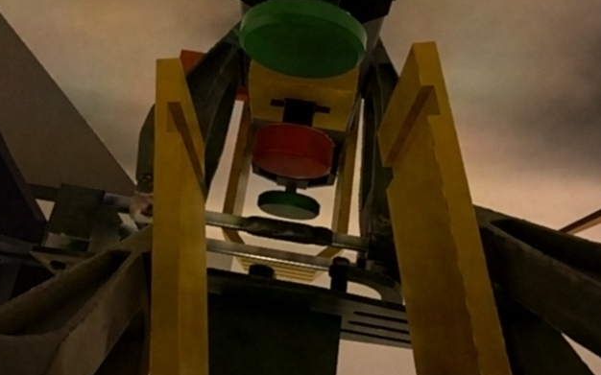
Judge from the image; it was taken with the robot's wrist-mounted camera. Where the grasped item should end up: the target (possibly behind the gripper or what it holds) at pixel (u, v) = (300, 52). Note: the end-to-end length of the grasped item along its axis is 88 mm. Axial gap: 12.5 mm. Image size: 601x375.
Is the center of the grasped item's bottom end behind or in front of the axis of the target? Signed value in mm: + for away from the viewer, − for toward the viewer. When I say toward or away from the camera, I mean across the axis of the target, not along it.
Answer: 1.7
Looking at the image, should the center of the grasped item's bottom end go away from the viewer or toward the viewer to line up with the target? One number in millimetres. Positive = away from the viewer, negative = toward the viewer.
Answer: -1.7
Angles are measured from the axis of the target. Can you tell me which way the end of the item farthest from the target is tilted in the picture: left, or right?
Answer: Right
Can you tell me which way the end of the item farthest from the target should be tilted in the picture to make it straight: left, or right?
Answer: Left
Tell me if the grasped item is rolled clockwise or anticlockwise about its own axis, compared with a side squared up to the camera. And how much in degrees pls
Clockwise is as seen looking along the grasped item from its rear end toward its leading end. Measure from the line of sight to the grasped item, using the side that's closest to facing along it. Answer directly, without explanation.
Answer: Clockwise, 4 degrees
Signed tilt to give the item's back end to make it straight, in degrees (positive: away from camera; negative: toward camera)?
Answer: +2°
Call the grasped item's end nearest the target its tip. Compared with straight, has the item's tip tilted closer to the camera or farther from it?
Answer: Farther from the camera.
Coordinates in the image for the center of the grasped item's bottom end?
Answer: (293, 100)
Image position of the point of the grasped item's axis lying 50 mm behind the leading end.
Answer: (313, 317)
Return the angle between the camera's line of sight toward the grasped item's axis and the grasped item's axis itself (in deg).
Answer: 65 degrees
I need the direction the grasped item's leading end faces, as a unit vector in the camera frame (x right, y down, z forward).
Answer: [-0.06, -0.88, 0.46]
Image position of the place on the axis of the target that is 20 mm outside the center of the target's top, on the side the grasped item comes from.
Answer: (288, 125)
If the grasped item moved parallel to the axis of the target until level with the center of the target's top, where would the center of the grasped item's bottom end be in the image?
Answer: (300, 55)
